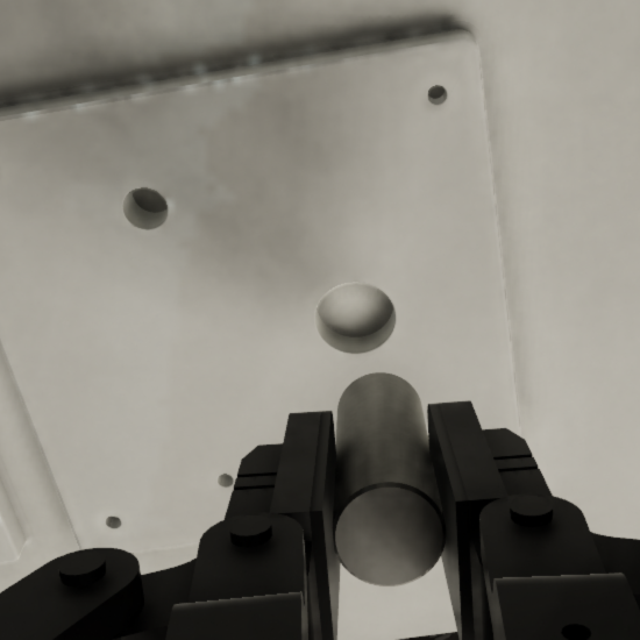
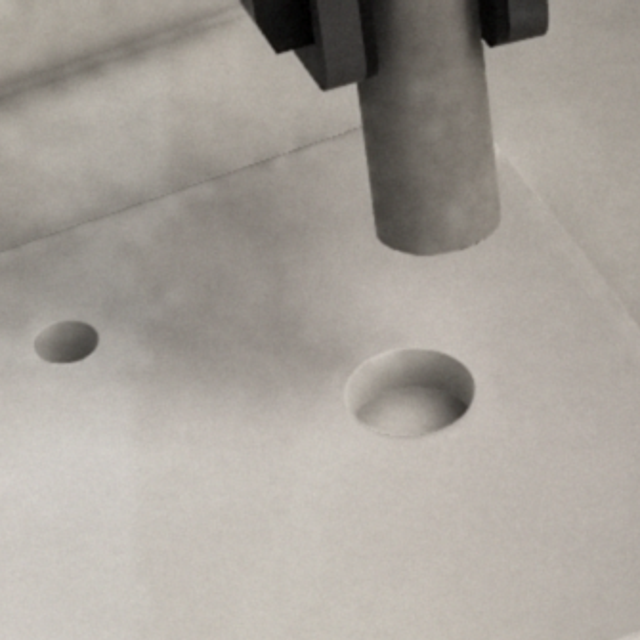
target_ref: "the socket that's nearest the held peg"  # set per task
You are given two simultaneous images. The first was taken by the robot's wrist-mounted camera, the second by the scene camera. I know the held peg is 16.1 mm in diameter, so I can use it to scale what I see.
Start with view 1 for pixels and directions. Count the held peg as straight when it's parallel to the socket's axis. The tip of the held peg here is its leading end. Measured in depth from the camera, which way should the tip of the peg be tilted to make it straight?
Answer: Toward the camera
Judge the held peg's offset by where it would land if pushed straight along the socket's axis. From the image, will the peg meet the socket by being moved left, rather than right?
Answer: Yes
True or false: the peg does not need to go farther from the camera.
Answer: True
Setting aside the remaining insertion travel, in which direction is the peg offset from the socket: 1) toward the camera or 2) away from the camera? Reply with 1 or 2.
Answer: 2
